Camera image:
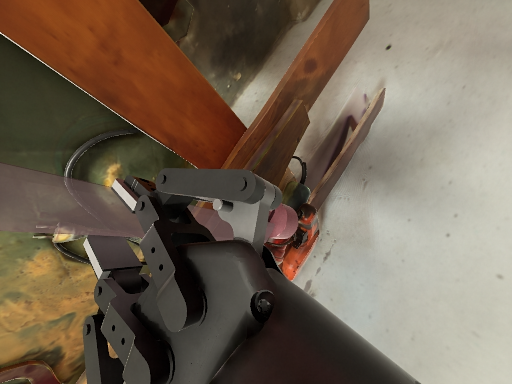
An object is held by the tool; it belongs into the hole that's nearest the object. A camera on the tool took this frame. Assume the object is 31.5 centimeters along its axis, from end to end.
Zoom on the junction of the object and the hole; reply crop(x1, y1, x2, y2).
crop(210, 190, 310, 290)
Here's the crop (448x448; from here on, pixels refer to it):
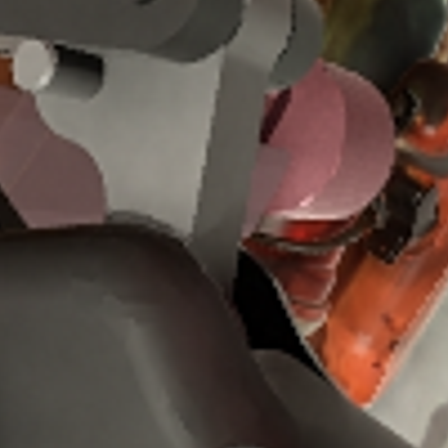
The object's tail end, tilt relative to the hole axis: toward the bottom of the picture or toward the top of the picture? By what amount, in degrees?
0°
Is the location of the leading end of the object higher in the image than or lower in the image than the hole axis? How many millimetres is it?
lower, 23 mm
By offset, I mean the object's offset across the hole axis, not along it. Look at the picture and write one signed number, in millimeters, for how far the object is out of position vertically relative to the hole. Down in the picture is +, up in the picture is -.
+23 mm
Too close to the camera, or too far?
Too close.
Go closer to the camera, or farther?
Farther.
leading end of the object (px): (269, 196)
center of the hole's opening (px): (267, 128)
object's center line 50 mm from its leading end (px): (191, 186)
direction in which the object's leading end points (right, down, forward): [0.54, 0.23, 0.81]
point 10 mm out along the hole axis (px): (253, 124)
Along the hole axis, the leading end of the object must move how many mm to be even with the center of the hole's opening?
Hard to tell at this size: about 0 to 5 mm. A closer look would help.
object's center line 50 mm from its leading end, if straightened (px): (189, 186)
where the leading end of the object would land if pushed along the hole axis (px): (271, 196)
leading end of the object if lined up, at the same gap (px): (266, 128)
